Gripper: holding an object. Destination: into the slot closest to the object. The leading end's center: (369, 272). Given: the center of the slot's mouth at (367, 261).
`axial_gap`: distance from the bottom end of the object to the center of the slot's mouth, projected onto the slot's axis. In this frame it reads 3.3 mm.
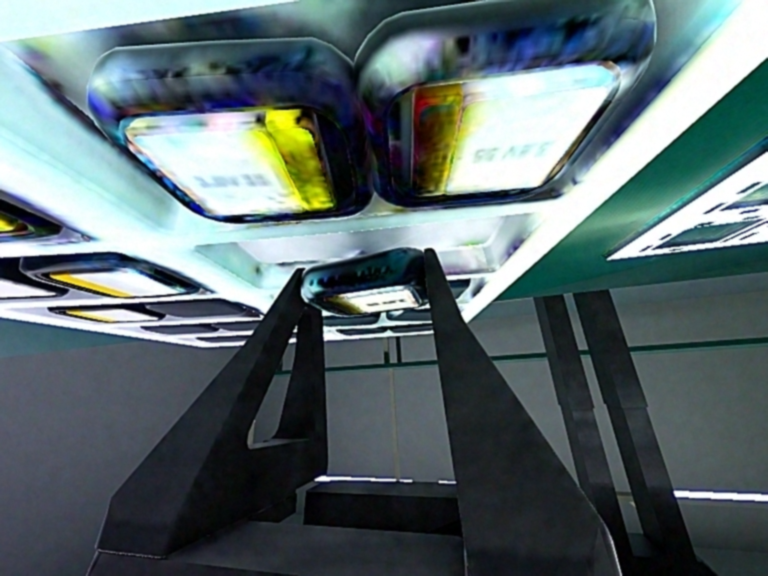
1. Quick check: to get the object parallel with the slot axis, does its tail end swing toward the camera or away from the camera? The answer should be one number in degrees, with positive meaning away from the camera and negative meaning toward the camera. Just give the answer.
1
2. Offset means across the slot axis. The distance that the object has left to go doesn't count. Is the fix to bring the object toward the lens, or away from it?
Toward the lens, 3.7 mm.
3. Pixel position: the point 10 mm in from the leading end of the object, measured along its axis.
(370, 295)
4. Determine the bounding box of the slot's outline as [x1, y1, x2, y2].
[182, 211, 548, 291]
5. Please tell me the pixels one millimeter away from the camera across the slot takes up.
1.0
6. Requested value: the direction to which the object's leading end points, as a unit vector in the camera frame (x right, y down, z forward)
[-0.05, -0.94, 0.32]
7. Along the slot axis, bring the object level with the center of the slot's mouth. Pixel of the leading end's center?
(369, 265)
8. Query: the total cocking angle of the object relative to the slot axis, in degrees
1°
